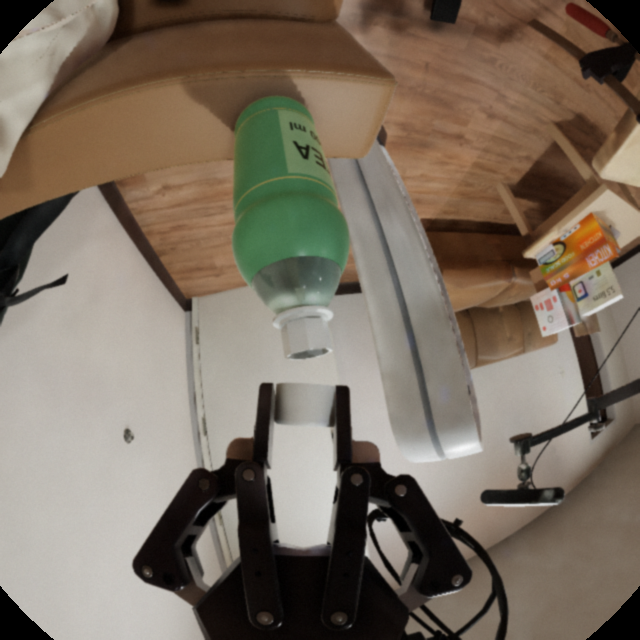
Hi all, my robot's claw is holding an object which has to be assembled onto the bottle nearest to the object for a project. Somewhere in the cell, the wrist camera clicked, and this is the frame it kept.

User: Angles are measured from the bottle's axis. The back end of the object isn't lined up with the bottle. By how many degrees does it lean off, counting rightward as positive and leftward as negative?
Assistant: -11.9°
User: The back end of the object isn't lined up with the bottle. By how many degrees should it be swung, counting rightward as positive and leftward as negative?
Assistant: +11.9°
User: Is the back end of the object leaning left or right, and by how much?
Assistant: Left, 11.9°
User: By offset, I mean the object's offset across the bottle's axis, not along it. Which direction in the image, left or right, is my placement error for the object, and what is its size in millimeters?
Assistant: Left, 3 mm
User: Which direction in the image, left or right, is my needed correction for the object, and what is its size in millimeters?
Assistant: Right, 3 mm
